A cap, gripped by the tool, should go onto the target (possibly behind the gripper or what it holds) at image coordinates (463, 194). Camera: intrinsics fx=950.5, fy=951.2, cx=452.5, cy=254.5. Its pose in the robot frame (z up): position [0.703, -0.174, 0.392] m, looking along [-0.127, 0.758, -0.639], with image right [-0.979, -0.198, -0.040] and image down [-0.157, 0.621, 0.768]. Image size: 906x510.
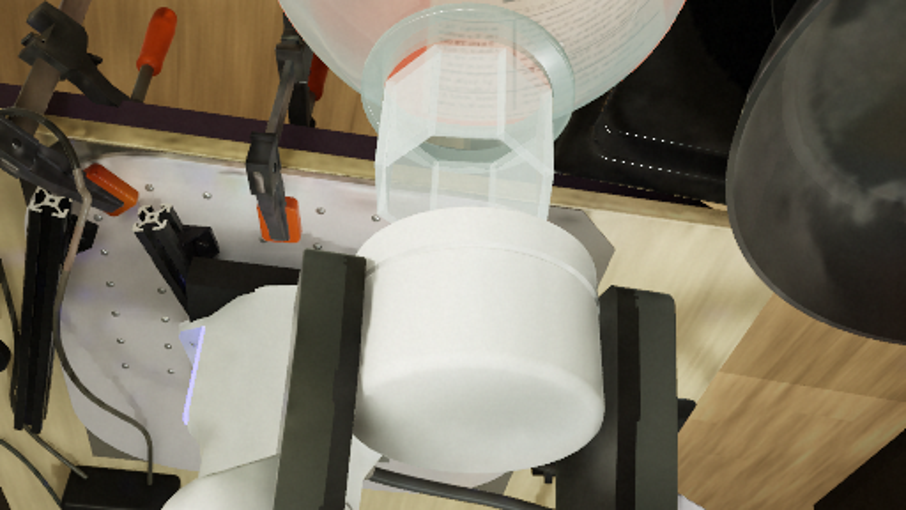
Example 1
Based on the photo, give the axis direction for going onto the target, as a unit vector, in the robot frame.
[0.00, 0.00, -1.00]
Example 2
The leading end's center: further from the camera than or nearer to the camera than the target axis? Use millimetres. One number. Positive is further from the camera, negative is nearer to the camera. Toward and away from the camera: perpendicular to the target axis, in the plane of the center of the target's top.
0.1
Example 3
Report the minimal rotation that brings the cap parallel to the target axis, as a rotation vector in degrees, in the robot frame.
[4, 1, 0]
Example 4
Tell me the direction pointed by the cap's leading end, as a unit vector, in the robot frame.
[0.02, -0.07, -1.00]
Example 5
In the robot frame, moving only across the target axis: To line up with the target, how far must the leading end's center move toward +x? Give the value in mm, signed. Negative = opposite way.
1.8
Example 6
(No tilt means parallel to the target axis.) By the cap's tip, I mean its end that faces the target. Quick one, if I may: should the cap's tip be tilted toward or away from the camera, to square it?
Away
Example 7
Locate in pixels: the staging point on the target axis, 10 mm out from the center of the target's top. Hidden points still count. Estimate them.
(460, 249)
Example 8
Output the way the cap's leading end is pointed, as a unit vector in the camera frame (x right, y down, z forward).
[0.03, -0.81, 0.58]
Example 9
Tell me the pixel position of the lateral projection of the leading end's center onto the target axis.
(459, 279)
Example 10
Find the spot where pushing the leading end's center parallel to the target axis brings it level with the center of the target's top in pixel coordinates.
(476, 195)
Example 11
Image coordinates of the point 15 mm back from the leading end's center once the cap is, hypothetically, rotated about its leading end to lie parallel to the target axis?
(470, 380)
